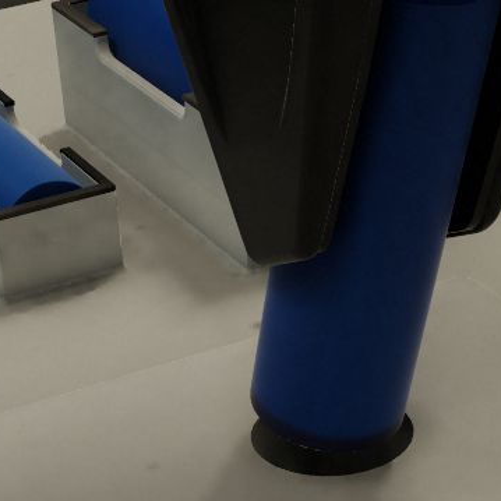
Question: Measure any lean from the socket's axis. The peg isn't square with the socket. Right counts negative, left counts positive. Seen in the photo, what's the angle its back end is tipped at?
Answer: -11.1°

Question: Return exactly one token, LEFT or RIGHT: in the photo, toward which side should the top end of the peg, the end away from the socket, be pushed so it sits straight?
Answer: LEFT

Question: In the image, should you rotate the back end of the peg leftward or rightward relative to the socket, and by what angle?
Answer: Leftward, 11.1°

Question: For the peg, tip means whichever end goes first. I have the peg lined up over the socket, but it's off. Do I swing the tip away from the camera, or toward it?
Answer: Toward the camera.

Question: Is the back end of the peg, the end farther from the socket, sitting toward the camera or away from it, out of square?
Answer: Toward the camera

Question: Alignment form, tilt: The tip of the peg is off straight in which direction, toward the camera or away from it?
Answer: The tip is off straight by 8.8° away from the camera.
